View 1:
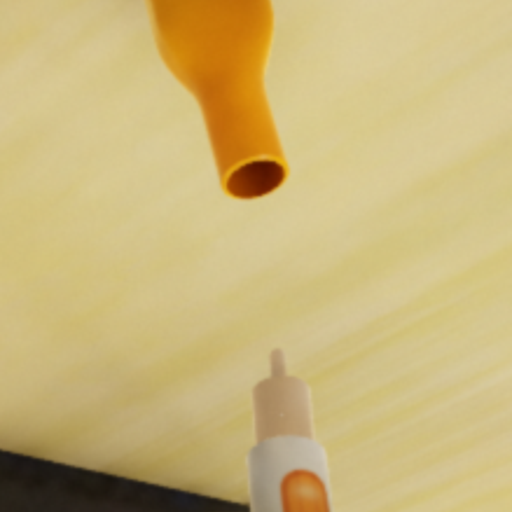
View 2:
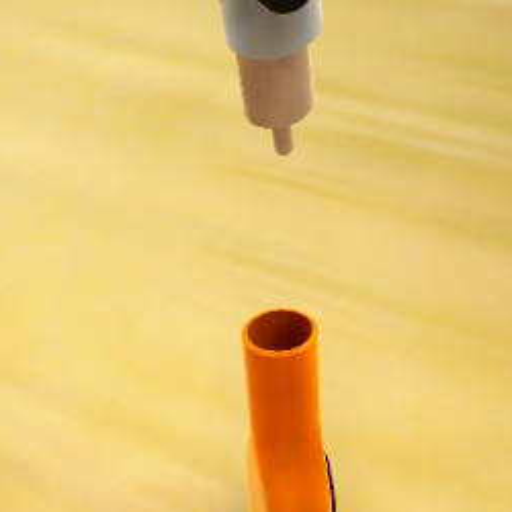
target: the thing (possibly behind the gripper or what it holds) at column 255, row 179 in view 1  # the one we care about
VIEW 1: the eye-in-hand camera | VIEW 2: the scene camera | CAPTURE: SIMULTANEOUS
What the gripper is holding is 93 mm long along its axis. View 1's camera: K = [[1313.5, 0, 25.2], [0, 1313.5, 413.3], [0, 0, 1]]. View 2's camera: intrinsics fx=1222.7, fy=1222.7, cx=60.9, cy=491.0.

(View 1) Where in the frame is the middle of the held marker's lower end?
[276, 349]
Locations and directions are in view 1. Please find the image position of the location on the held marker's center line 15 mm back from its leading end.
[284, 438]
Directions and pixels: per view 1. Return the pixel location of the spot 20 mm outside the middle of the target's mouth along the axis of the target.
[285, 289]
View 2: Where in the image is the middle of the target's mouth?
[279, 330]
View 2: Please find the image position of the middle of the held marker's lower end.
[284, 153]
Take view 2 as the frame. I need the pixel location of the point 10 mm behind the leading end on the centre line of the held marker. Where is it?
[275, 85]
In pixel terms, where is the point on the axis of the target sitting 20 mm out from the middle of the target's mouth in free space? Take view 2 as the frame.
[272, 206]
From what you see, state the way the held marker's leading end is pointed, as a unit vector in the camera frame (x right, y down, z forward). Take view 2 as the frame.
[0.25, 0.53, 0.81]
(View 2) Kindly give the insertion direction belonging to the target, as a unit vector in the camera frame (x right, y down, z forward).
[0.17, 0.68, 0.71]
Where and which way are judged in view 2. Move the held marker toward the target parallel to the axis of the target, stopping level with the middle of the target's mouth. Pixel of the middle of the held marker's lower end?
[293, 343]
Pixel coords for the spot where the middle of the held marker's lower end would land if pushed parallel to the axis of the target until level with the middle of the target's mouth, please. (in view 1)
[233, 186]
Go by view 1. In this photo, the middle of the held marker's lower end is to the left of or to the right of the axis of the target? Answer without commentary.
Left
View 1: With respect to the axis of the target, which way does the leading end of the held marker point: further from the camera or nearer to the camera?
Further
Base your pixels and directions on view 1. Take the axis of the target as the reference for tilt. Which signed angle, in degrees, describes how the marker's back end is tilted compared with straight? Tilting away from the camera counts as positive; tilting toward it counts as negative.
-9°
